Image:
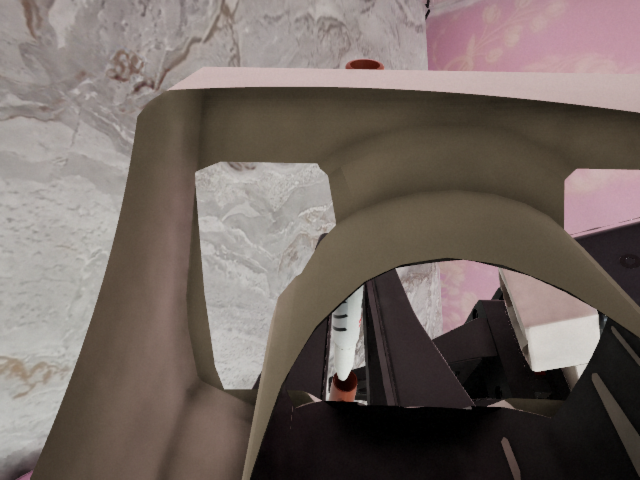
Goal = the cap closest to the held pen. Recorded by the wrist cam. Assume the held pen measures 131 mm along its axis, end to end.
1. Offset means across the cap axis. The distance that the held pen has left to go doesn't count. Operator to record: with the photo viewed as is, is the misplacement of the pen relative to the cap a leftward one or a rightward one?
Leftward
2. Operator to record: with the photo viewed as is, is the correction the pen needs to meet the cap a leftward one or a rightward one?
Rightward
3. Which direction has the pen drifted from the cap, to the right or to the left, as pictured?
It has drifted to the left.
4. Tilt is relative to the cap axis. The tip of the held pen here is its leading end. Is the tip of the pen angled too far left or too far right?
Too far right
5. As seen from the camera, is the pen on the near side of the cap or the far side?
near
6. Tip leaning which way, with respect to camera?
Toward the camera.
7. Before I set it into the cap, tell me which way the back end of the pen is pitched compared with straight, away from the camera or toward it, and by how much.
Away from the camera by 5.4°
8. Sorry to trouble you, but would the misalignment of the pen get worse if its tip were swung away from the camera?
No
